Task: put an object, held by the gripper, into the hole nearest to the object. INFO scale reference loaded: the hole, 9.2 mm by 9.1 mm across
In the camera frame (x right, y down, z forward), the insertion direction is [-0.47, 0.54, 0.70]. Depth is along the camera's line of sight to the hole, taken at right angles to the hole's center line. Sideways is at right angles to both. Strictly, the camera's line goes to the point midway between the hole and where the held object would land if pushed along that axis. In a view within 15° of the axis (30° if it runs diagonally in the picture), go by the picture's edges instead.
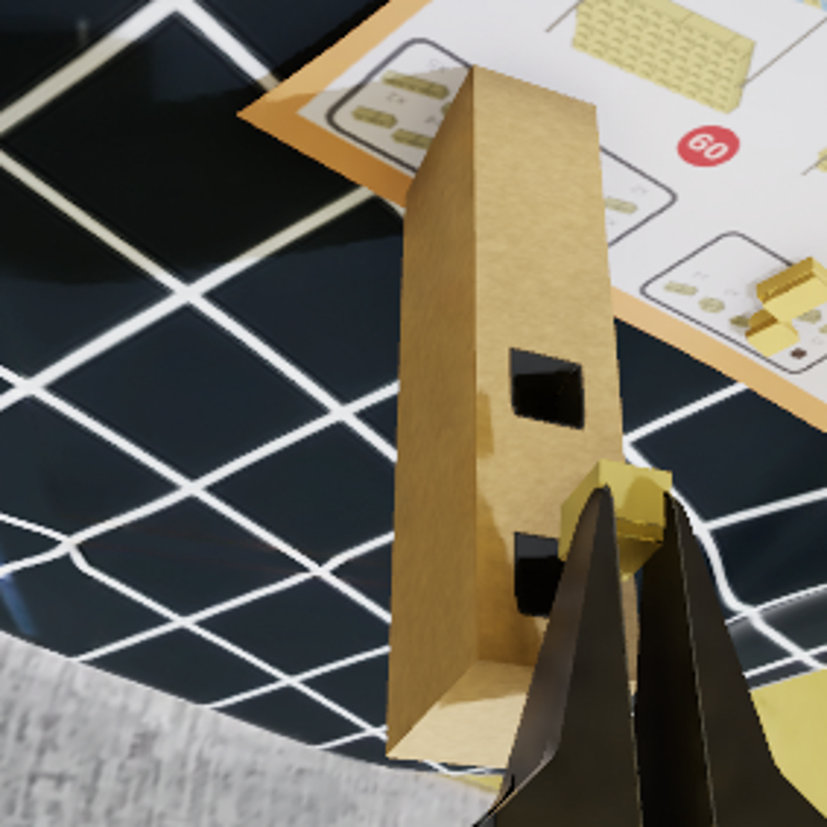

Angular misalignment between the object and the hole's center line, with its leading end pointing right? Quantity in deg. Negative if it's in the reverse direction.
0.2

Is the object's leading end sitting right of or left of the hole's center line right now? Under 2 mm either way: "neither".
neither

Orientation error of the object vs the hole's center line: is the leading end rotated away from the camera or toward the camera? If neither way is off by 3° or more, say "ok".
Away

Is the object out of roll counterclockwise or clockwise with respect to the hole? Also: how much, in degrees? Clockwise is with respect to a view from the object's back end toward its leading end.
2.0° clockwise

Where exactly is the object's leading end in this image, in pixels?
[593, 544]

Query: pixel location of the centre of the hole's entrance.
[555, 578]

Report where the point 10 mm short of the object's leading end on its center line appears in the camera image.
[629, 506]

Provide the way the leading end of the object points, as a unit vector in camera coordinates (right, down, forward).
[-0.40, 0.47, 0.79]

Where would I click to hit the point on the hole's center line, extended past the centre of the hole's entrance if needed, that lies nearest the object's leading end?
[589, 543]

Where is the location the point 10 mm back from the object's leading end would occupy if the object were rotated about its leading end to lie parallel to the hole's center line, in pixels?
[637, 499]

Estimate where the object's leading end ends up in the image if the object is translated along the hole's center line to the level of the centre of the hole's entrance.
[560, 579]

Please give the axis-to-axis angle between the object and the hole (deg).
7.3
